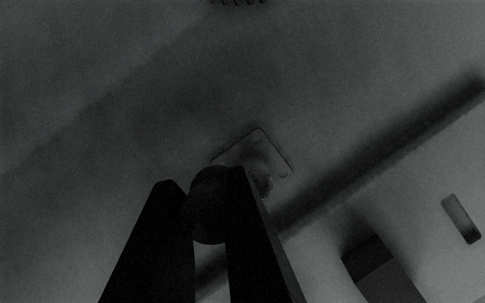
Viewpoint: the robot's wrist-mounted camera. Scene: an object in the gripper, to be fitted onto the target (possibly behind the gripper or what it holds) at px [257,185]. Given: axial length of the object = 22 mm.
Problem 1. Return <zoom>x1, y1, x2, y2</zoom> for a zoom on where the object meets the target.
<zoom>160, 120, 340, 300</zoom>
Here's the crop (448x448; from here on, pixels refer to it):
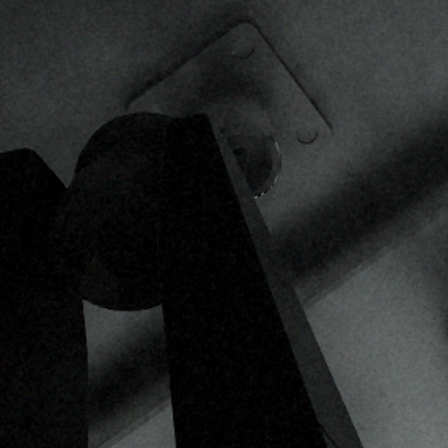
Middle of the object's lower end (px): (151, 177)
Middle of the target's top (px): (242, 163)
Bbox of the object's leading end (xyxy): [80, 110, 223, 242]
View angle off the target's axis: 18 degrees
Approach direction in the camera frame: [-0.06, -0.24, 0.97]
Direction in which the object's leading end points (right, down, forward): [0.17, -0.37, 0.92]
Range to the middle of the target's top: 14.7 cm
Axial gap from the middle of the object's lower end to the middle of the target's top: 2.4 mm
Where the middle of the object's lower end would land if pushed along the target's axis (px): (150, 170)
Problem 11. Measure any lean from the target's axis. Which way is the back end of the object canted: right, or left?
It's canted left.
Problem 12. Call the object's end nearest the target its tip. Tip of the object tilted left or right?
Right
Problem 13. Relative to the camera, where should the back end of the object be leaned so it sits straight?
Toward the camera
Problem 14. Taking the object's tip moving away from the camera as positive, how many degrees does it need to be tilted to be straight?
6°
